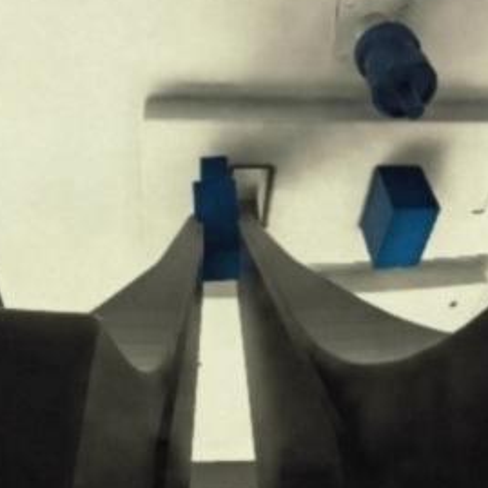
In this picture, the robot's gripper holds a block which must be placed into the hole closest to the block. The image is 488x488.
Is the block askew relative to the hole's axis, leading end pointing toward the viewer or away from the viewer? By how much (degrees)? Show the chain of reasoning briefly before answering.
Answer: Leading end at (217, 184)
20 mm back along its center line: (219, 246)
If it were straight, that would be at (220, 246)
The difference has a component of 0.7 px toward the viewer
At about 3.03 px/mm, that's 0.7 / 3.03 = 0.2 mm
Its tail end leans asin(0.2 / 20) = 1° that way, so its leading end points away from the viewer
Final answer: 1 deg away
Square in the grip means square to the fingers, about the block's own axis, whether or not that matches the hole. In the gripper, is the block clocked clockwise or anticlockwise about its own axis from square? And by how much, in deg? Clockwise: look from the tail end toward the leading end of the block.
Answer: 6 deg anticlockwise
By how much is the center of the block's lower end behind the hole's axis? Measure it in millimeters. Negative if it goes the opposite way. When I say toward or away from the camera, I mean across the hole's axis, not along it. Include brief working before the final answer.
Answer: Leading end at (217, 184), hole at (248, 199)
Gap along the axis ≈ 0.3 mm
Pushed straight in, it lands at (217, 183)
Its miss has a component of 19.1 px toward the viewer
Scale that way ≈ 2.95 px/mm
Offset = 19.1 / 2.95 = 6.5 mm
Final answer: -6.5
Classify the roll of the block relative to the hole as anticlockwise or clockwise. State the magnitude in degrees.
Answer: 8 deg anticlockwise
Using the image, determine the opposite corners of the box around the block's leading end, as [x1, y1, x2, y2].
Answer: [199, 154, 233, 211]
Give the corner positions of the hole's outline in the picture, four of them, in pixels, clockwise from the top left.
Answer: (233, 169), (269, 169), (261, 227), (228, 227)
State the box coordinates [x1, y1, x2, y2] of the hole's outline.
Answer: [228, 169, 269, 227]
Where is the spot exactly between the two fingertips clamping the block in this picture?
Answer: (217, 226)
